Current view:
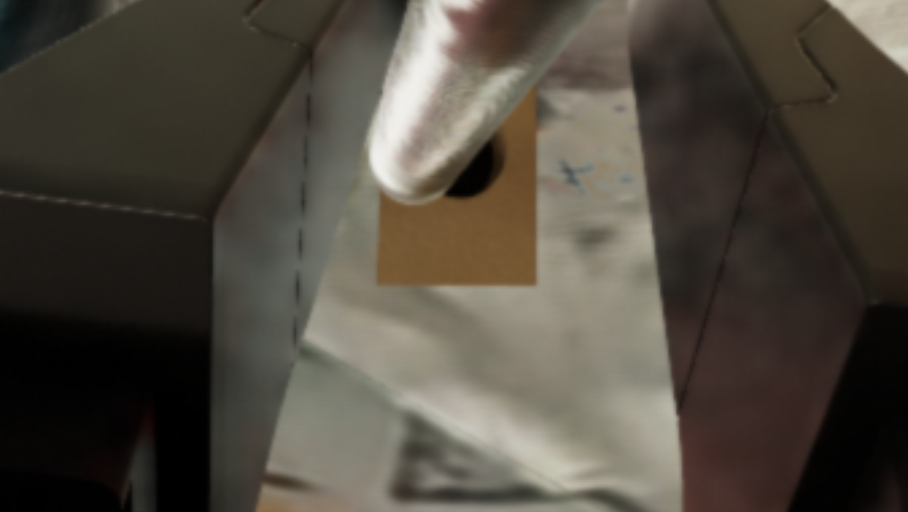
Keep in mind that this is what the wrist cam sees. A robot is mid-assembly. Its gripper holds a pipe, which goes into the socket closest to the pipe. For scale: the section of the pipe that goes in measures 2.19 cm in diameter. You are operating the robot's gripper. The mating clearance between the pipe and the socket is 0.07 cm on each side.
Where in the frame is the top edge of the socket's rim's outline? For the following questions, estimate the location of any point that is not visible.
[461, 100]
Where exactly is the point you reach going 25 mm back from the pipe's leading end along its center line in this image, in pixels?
[420, 144]
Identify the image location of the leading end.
[414, 156]
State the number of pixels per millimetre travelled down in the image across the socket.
4.2
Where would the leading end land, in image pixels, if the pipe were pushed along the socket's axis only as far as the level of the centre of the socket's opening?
[413, 160]
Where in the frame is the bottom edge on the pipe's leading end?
[413, 205]
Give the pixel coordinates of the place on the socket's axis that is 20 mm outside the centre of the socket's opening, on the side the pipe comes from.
[465, 142]
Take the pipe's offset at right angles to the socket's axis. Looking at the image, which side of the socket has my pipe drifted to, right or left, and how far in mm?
Left, 11.9 mm
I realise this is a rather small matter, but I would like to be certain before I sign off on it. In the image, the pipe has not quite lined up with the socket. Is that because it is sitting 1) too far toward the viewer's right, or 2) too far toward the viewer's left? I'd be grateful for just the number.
2
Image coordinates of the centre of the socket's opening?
[460, 148]
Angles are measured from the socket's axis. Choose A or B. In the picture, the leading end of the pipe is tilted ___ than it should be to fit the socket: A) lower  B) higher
A
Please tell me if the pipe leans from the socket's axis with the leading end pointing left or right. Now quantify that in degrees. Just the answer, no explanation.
1° left
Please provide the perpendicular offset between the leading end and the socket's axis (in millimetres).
12.2
